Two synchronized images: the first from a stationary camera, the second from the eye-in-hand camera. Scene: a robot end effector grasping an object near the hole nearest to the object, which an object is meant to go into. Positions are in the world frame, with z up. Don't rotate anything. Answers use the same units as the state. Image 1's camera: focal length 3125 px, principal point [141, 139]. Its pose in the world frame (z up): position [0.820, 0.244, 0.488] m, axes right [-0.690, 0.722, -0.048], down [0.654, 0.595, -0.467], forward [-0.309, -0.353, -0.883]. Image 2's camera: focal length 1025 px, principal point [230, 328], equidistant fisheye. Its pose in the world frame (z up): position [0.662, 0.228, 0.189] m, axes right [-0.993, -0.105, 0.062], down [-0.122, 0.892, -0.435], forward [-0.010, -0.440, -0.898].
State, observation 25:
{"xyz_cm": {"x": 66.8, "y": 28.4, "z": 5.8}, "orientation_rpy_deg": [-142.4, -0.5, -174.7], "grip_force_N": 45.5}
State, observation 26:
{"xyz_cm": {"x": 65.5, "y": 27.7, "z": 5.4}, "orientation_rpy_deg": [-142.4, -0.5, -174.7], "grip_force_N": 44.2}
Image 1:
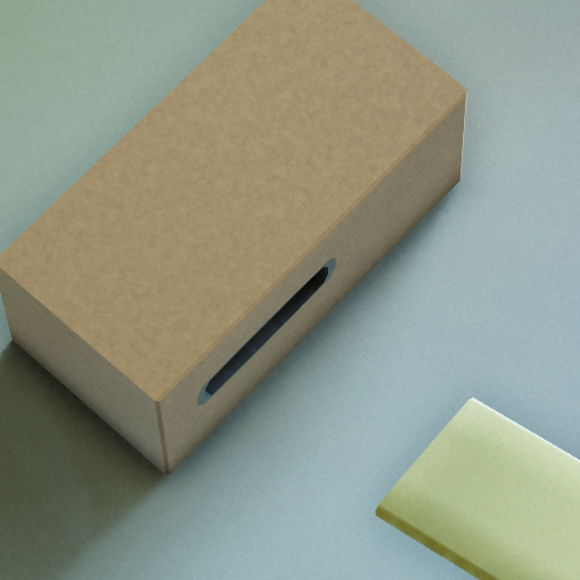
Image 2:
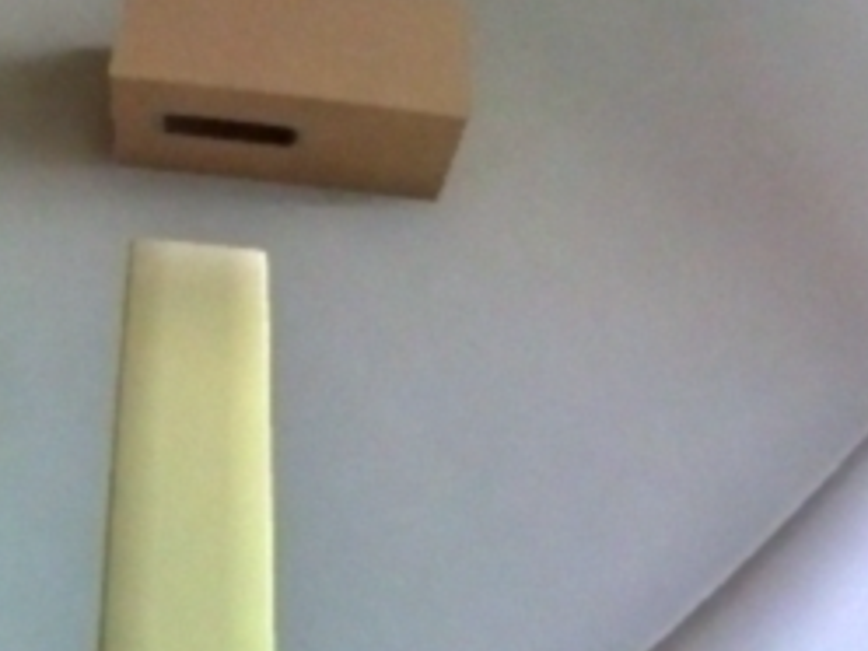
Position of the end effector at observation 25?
{"x": 66.8, "y": 28.4, "z": 5.8}

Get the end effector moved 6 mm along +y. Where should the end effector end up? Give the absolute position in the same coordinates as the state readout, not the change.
{"x": 65.5, "y": 28.3, "z": 5.4}
